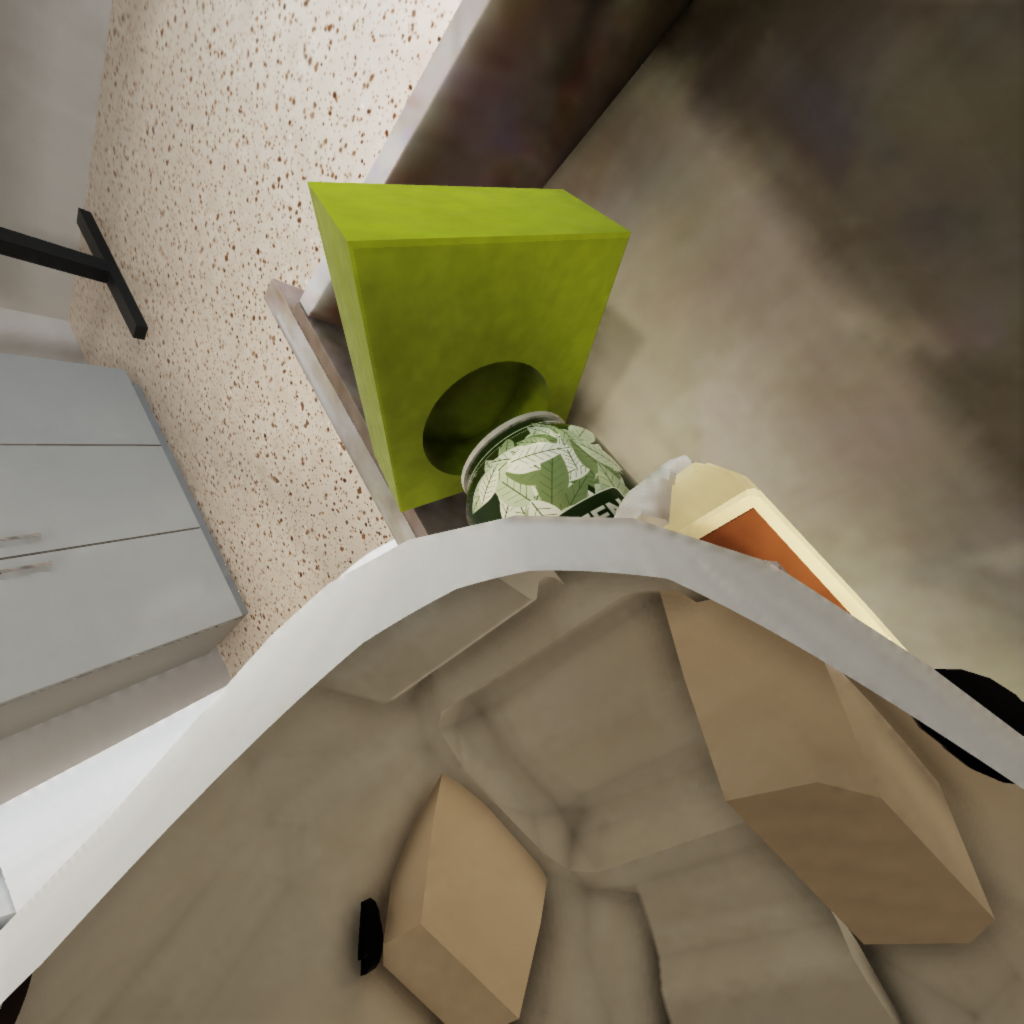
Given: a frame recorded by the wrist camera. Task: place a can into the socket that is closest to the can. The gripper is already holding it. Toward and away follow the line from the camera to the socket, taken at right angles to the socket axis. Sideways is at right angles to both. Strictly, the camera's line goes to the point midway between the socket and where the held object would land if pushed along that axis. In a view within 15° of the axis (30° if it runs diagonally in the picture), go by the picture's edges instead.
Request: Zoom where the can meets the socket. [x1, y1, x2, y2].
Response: [330, 270, 650, 590]
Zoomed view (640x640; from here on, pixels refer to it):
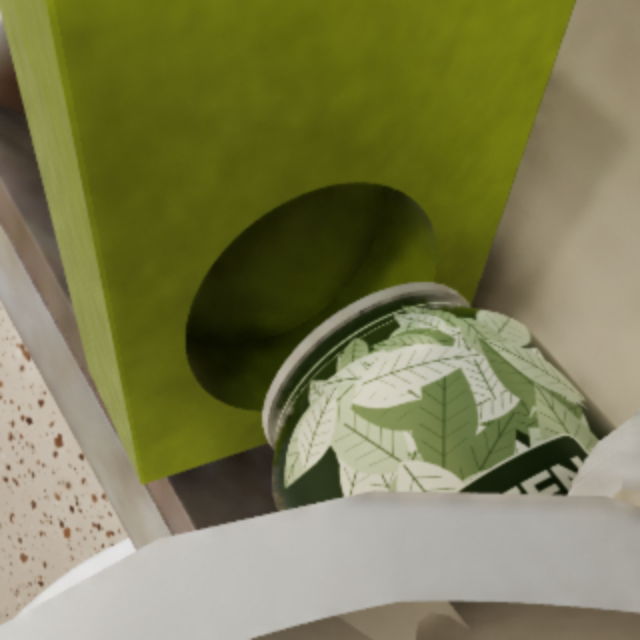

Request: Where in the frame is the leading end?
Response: (369, 377)

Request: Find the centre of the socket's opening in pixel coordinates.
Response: (318, 311)

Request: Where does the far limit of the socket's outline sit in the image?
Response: (364, 375)

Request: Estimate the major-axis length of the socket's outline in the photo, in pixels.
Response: 283 px

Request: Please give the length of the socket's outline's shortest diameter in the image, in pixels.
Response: 188 px

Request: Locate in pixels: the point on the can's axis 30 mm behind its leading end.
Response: (440, 476)

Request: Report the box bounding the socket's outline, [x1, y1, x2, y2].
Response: [185, 182, 437, 411]

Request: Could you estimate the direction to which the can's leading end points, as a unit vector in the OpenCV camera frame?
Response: [-0.49, -0.76, 0.42]

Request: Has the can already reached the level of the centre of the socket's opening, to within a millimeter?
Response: No

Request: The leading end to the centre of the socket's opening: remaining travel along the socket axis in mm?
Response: 27.5 mm

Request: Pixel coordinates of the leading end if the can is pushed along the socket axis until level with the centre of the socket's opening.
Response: (314, 301)

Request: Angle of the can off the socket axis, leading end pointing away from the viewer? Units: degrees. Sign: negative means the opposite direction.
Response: -1

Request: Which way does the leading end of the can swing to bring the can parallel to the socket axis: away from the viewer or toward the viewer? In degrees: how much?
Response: Away, 1°

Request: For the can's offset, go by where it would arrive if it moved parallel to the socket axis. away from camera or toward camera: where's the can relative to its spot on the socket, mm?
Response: toward camera, 4.2 mm

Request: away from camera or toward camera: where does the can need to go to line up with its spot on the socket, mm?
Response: away from camera, 4.2 mm

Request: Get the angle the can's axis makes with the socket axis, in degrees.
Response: 1°
